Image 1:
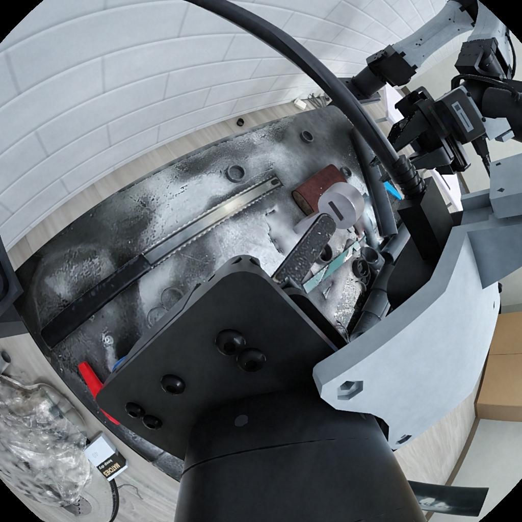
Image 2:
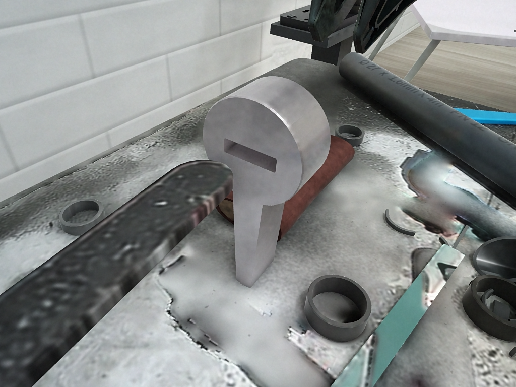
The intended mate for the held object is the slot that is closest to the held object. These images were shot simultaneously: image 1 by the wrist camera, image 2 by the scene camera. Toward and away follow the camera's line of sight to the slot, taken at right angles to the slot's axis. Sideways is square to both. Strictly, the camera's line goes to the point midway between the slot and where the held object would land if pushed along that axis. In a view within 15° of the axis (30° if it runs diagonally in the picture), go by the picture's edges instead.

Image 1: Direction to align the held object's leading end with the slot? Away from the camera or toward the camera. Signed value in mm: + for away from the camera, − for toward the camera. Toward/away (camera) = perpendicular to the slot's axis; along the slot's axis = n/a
4.1
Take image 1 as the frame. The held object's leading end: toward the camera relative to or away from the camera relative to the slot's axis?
Toward
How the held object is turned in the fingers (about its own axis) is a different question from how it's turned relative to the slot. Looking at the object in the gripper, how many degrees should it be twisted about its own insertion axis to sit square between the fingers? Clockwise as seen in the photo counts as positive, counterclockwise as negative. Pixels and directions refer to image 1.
7°
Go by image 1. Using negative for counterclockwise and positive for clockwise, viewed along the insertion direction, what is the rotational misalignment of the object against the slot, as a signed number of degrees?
-6°
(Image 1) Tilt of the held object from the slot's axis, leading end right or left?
Left
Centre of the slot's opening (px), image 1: (336, 211)
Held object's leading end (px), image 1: (330, 217)
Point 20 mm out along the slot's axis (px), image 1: (326, 222)
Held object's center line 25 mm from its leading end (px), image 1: (318, 234)
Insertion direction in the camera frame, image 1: [0.64, -0.62, 0.44]
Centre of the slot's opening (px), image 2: (249, 155)
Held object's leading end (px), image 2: (218, 165)
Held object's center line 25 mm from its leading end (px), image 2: (166, 209)
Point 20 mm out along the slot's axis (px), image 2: (213, 183)
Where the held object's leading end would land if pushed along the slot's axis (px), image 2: (247, 144)
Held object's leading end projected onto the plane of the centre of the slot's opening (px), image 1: (338, 208)
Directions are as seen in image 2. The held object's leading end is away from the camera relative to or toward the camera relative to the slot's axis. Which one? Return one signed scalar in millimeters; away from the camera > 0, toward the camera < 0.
-2.4
